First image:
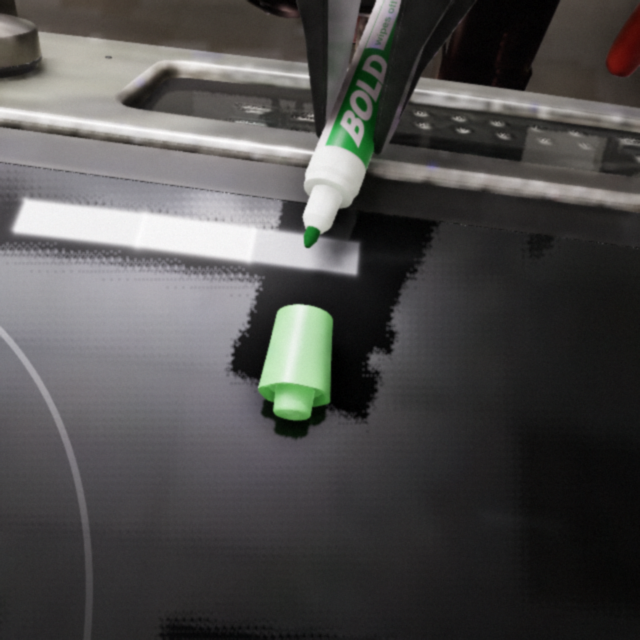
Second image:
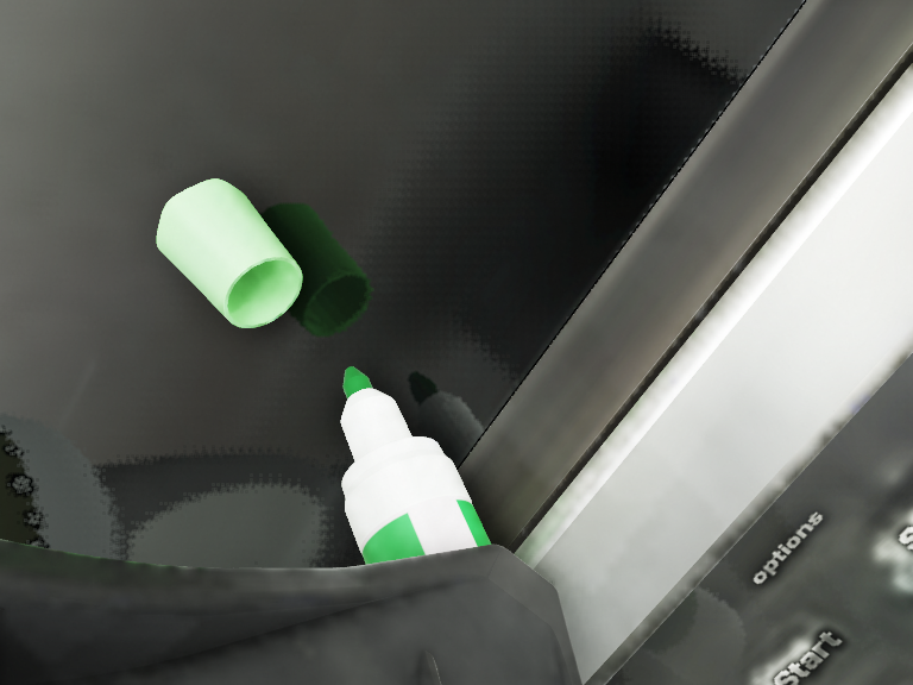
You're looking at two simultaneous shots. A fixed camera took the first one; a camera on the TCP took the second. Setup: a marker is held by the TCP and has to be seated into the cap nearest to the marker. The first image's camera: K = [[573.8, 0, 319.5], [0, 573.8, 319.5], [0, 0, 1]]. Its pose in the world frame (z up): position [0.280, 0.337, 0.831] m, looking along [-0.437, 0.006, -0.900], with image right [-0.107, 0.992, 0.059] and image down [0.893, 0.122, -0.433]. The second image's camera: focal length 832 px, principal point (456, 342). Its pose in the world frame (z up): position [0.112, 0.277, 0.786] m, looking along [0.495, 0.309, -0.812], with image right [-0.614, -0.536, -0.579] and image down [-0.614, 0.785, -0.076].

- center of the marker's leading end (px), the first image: (306, 247)
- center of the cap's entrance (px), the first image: (304, 317)
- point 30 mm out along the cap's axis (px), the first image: (316, 228)
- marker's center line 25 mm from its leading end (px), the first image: (333, 178)
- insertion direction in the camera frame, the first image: [-0.11, 0.89, -0.44]
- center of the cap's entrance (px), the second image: (264, 293)
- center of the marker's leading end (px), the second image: (349, 369)
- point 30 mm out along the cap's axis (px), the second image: (359, 404)
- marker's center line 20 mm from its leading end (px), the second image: (393, 471)
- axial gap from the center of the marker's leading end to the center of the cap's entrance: 23.8 mm
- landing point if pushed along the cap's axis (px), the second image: (275, 284)
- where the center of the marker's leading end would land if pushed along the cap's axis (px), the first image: (296, 318)
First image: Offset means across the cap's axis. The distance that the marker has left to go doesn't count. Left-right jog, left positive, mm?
-2.2 mm
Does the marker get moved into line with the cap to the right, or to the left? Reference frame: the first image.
right
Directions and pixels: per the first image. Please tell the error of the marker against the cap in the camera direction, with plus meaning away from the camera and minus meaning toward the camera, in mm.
+1.2 mm
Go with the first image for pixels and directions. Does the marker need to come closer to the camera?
Yes.
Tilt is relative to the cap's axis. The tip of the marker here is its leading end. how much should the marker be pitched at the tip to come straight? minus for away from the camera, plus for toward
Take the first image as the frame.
+9°
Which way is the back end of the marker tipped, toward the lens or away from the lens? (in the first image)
Toward the lens
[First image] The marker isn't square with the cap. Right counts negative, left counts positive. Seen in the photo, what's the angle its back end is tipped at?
-12°
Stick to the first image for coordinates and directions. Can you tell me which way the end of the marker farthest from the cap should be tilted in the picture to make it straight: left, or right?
Left
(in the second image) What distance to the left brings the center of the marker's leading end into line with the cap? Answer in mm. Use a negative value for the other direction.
2.5
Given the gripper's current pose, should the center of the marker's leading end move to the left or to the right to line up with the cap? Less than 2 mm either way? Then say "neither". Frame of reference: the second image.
left
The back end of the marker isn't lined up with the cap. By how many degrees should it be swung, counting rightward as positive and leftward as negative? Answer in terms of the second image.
+15°
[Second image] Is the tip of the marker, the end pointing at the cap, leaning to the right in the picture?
Yes
